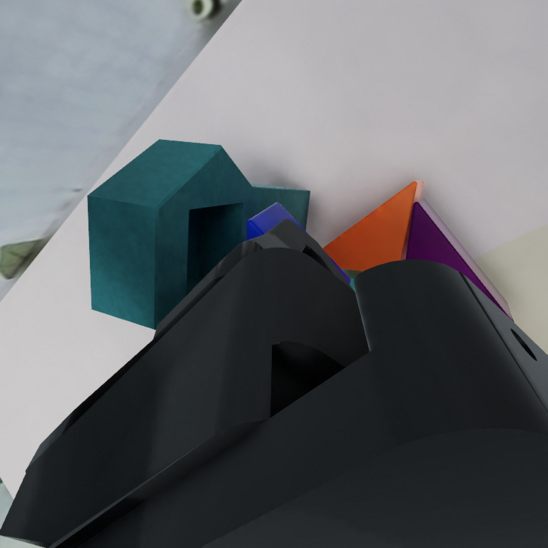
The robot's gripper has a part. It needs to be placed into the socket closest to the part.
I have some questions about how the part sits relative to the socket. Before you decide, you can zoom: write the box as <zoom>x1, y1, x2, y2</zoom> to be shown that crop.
<zoom>80, 90, 350, 360</zoom>
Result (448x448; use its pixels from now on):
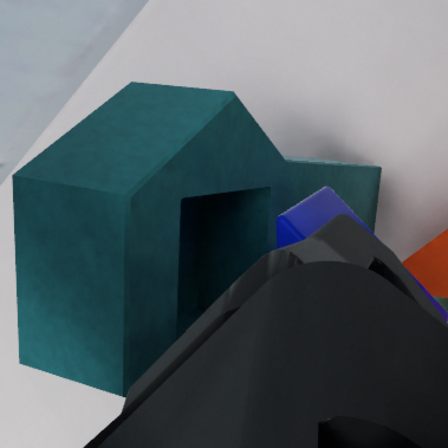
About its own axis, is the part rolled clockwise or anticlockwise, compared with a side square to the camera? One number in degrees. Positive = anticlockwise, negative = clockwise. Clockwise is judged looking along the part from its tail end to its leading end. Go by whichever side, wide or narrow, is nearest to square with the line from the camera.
+18
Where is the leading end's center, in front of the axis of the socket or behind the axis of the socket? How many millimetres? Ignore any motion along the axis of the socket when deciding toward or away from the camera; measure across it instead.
Behind, 11 mm
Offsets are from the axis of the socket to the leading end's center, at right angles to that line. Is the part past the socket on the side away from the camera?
Yes
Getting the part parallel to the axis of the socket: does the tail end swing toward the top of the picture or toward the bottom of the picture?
Down
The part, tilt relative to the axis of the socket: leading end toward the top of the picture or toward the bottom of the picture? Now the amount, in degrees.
Down, 7°
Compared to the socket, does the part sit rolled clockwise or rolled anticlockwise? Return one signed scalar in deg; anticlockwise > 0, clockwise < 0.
+6
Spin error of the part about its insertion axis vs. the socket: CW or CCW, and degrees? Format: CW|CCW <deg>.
CCW 6
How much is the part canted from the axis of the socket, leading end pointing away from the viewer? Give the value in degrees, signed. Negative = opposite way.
-6
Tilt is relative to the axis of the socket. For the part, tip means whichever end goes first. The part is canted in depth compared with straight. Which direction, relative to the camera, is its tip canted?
Toward the camera
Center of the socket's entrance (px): [226, 269]
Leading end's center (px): [303, 269]
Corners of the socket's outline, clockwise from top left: [180, 198], [271, 186], [261, 323], [175, 365]
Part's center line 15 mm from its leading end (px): [379, 274]
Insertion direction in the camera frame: [-0.90, -0.20, 0.38]
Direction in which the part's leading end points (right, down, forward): [-0.96, -0.08, 0.28]
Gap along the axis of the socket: 10 mm
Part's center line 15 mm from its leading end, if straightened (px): [375, 283]
